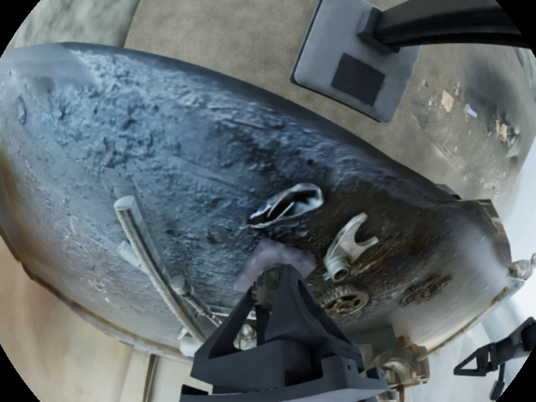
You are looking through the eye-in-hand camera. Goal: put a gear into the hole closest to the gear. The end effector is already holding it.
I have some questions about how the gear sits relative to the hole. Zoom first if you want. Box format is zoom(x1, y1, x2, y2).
zoom(230, 230, 330, 330)
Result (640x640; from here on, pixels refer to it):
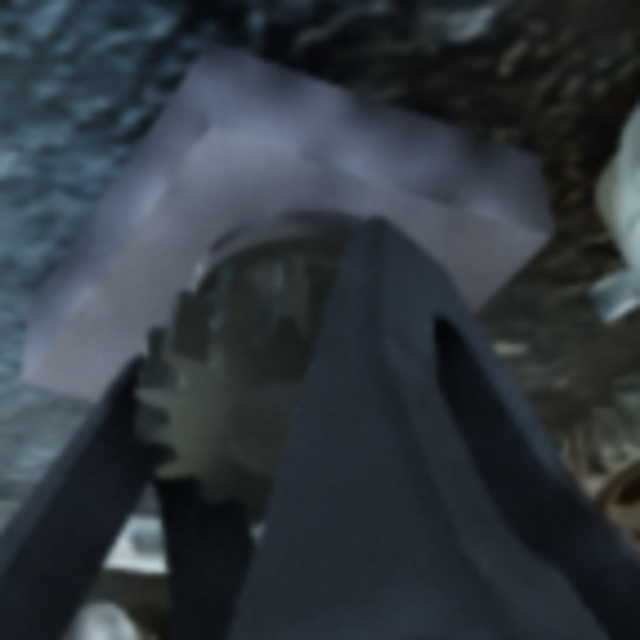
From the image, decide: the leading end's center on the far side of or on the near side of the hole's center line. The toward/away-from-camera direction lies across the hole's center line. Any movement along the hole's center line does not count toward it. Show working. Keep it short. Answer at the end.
Leading end at (306, 310), hole at (308, 282)
Gap along the axis ≈ 9.9 mm
Pushed straight in, it lands at (303, 251)
Its miss has a component of 30.3 px to the near side
Scale that way ≈ 4.46 px/mm
Offset = 30.3 / 4.46 = 6.8 mm
Answer: Near side
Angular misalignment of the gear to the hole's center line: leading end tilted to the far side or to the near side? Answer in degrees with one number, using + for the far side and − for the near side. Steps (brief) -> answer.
If it were straight, the gear would be seen about 54° from end-on
It's seen about 43° from end-on
Its back end leans 54 - 43 = 11° to the near side, so its leading end points to the far side
Answer: 11
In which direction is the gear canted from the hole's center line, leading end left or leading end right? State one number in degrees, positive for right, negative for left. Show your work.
Leading end at (306, 310)
10 mm back along its center line: (303, 364)
If it were straight, that would be at (309, 373)
The difference has a component of 5.6 px left
At about 8.11 px/mm, that's 5.6 / 8.11 = 0.7 mm
Its back end leans asin(0.7 / 10) = 4° that way, so its leading end points right
Answer: 4
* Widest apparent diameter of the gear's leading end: 232 px
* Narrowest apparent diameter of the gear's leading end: 167 px
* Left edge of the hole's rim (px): (195, 286)
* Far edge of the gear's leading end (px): (308, 389)
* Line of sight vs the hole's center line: 53°
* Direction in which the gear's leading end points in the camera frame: [0.08, -0.37, 0.93]
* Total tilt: 12°
